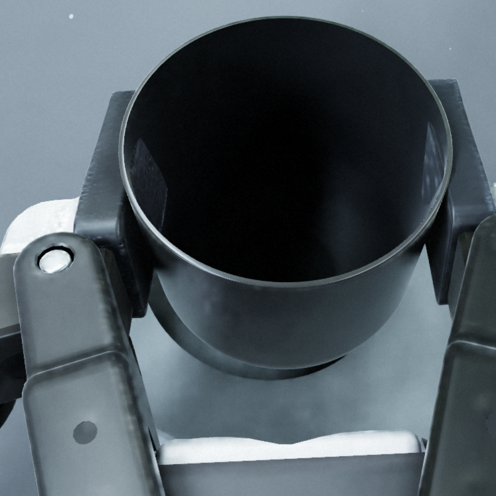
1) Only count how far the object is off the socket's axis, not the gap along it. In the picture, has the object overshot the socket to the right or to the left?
It has overshot to the right.
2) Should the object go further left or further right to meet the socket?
left
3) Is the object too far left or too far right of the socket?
right
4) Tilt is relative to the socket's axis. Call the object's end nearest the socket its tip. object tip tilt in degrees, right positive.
9
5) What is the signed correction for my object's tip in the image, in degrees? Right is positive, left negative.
-9°
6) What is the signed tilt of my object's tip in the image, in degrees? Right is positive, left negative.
9°
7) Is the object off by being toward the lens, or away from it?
Toward the lens, 5.5 mm.
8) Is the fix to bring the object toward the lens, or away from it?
Away from the lens, 5.5 mm.
